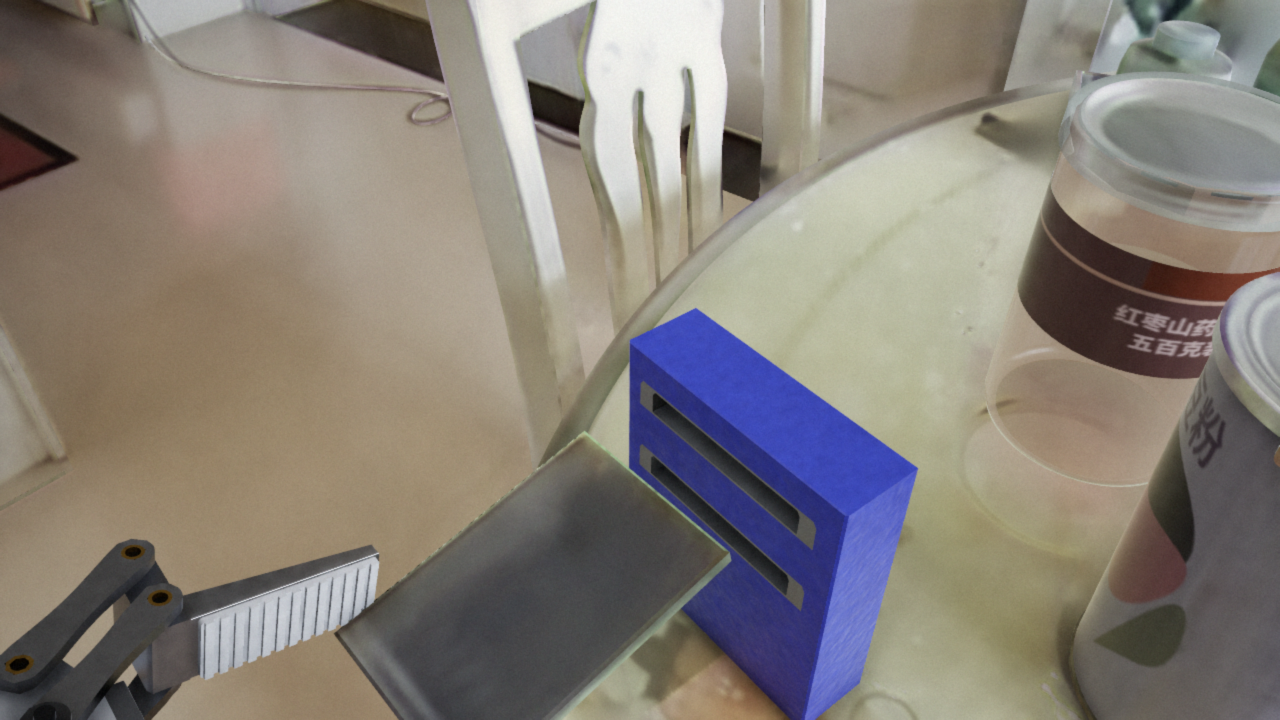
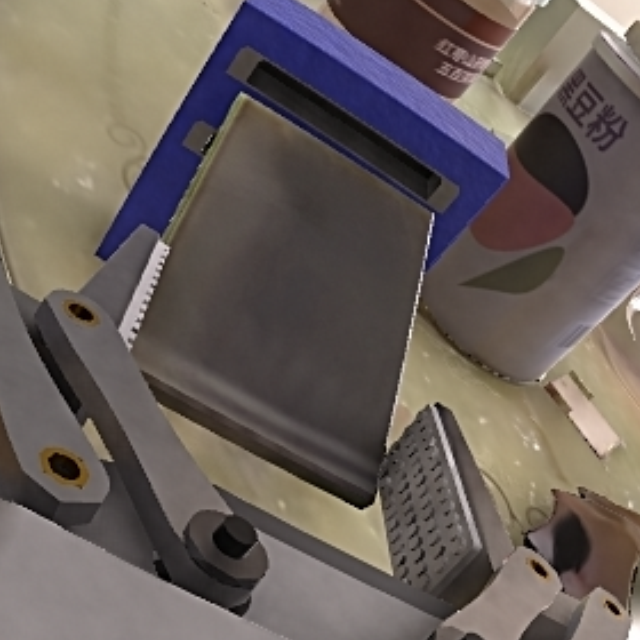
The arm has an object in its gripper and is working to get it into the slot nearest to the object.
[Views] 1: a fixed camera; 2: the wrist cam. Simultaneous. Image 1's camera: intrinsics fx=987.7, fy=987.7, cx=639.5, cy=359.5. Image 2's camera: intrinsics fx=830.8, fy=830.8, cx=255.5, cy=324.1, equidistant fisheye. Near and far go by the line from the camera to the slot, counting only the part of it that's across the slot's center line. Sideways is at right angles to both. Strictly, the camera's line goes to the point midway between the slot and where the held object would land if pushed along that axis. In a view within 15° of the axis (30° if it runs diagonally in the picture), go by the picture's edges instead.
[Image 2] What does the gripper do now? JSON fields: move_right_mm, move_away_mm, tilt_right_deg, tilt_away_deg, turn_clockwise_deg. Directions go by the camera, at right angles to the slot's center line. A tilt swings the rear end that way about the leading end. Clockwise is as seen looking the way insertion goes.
{"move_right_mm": 0.3, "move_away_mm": 2.4, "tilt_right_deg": 1, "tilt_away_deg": -13, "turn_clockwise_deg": -1}
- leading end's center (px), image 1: [653, 491]
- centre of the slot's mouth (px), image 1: [720, 458]
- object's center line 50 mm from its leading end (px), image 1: [536, 592]
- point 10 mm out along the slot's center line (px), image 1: [698, 471]
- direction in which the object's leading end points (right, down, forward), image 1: [0.73, -0.58, 0.36]
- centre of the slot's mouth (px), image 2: [346, 130]
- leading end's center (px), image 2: [336, 158]
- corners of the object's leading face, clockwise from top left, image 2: [242, 89], [436, 212], [424, 224], [232, 103]
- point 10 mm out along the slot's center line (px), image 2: [343, 141]
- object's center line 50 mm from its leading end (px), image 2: [298, 271]
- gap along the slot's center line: 29 mm
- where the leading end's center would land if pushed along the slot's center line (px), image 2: [347, 123]
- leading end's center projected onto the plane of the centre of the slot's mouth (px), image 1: [719, 452]
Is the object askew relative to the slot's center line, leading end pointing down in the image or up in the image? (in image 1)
up
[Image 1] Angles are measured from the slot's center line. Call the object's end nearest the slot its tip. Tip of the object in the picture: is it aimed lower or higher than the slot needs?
higher
